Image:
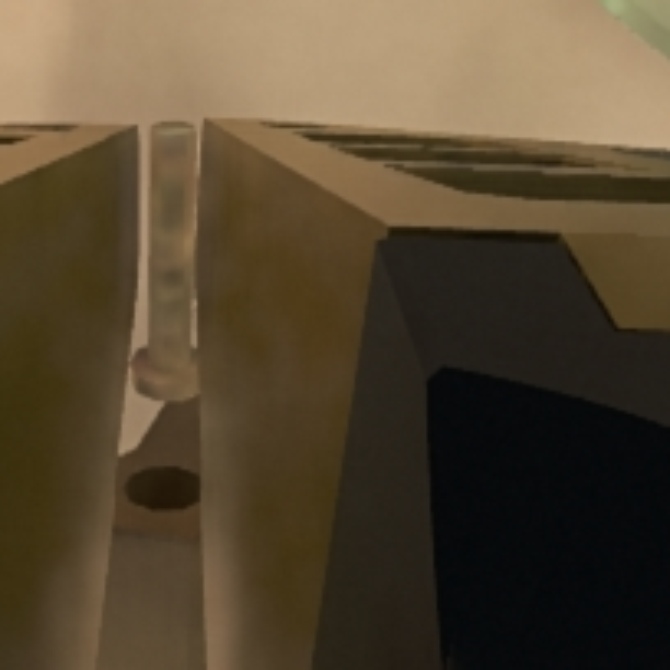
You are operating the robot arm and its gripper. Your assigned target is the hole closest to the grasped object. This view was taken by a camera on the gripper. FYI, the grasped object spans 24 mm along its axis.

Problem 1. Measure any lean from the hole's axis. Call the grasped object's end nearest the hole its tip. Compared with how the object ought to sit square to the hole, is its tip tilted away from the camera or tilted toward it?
Away from the camera
